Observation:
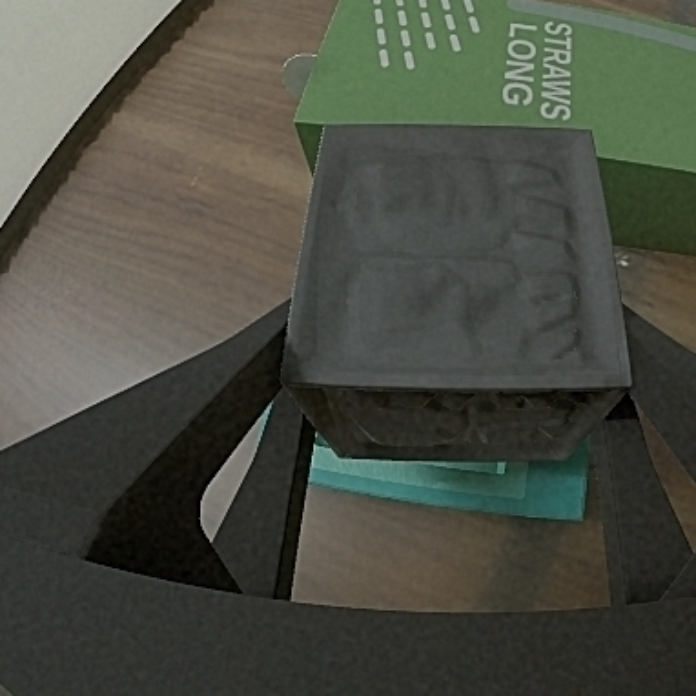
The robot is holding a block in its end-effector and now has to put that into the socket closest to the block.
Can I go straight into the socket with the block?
Not yet. Tilt the block's top 7.1° down in the image, pivoting on its lower end. Roll it 7.2° clockwise, as seen from its top. Shift the block 8.5 mm left and 2.7 mm up in the image. Then slide it straight in.
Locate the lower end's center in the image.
[452, 357]
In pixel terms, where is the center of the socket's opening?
[422, 370]
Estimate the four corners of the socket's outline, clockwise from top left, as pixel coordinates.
[350, 273], [523, 296], [504, 474], [314, 445]
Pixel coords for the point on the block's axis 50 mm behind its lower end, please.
[457, 247]
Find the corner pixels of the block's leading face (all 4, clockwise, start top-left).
[355, 263], [551, 266], [566, 461], [337, 458]
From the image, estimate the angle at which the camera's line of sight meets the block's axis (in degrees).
22.2°
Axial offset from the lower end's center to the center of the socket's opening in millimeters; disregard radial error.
Hard to tell when looking along the axis: roughly 14 to 32 mm. A side view would settle it.
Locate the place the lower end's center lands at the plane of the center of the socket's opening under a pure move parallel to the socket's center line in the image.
[451, 379]
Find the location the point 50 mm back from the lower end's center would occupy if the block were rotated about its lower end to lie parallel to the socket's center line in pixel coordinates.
[457, 279]
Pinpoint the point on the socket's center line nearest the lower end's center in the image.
[419, 346]
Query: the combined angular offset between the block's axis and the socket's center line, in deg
7.1°
